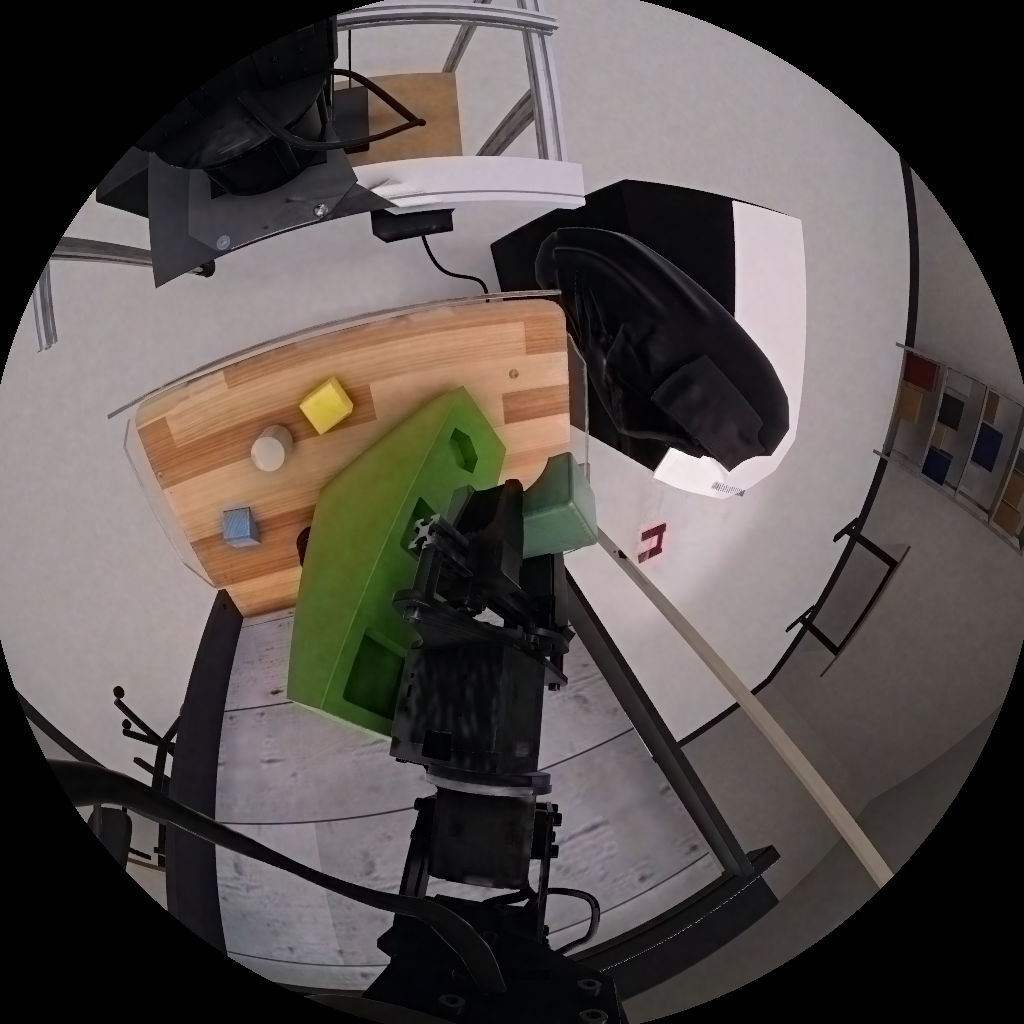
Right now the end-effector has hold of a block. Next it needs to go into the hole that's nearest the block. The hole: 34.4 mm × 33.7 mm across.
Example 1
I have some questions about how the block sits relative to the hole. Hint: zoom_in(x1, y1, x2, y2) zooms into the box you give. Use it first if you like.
zoom_in(290, 390, 620, 720)
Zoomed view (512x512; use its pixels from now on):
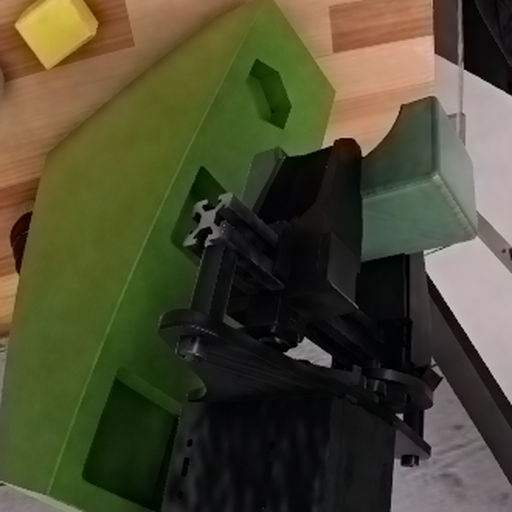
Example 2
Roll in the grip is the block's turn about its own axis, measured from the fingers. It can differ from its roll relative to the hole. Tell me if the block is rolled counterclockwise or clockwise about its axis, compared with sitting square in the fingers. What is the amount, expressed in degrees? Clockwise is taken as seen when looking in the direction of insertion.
0 degrees
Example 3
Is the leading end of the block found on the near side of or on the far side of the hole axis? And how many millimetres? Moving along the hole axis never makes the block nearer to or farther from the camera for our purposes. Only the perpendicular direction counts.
5 mm to the near side
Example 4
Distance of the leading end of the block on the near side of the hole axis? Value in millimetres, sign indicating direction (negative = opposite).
+5
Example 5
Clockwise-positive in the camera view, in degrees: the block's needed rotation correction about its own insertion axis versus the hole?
5°
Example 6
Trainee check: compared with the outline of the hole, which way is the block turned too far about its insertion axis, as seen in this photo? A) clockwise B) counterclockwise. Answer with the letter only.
B
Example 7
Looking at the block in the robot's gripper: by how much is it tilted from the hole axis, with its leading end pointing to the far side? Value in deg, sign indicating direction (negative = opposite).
-1
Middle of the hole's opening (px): [217, 231]
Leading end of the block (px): [269, 217]
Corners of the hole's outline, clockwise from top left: [201, 164], [257, 224], [234, 299], [168, 240]
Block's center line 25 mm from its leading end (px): [339, 198]
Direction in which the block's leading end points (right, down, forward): [-0.87, 0.25, 0.43]
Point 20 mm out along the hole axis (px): [262, 219]
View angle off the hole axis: 50 degrees
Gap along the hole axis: 26 mm
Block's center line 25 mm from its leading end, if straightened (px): [339, 199]
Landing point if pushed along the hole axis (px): [208, 234]
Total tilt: 1 degree
